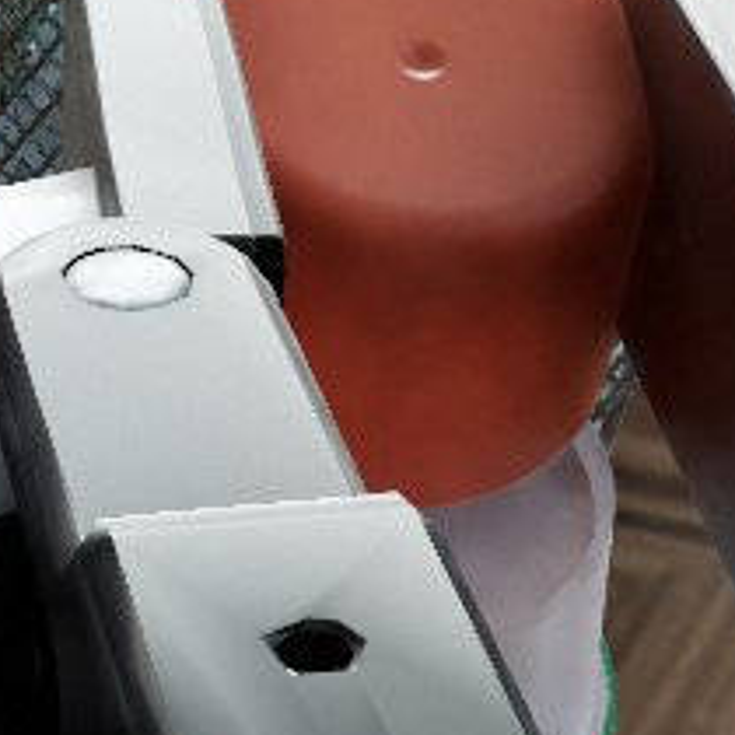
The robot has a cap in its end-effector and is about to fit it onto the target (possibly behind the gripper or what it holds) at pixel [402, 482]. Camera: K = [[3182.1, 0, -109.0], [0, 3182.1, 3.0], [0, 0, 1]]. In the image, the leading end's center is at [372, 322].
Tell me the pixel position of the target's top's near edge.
[396, 659]
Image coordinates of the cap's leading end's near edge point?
[363, 511]
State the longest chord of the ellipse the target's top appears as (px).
423 px
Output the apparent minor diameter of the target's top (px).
333 px
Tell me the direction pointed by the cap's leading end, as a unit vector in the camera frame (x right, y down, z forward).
[-0.01, 0.70, 0.71]
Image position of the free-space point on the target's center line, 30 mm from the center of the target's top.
[419, 108]
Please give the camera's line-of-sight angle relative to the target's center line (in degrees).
37.5 deg
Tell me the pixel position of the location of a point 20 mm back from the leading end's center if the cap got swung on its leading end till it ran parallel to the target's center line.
[380, 72]
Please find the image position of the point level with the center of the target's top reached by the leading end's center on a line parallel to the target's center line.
[370, 380]
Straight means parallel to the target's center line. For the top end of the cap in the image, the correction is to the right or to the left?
left
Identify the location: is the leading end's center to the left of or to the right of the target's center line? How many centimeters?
Left, 0.20 cm
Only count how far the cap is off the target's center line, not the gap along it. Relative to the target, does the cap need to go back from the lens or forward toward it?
Forward toward the lens, 7.2 mm.
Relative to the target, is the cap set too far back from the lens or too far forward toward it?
Too far back from the lens, 7.2 mm.
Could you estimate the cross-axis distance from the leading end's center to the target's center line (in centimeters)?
0.74 cm
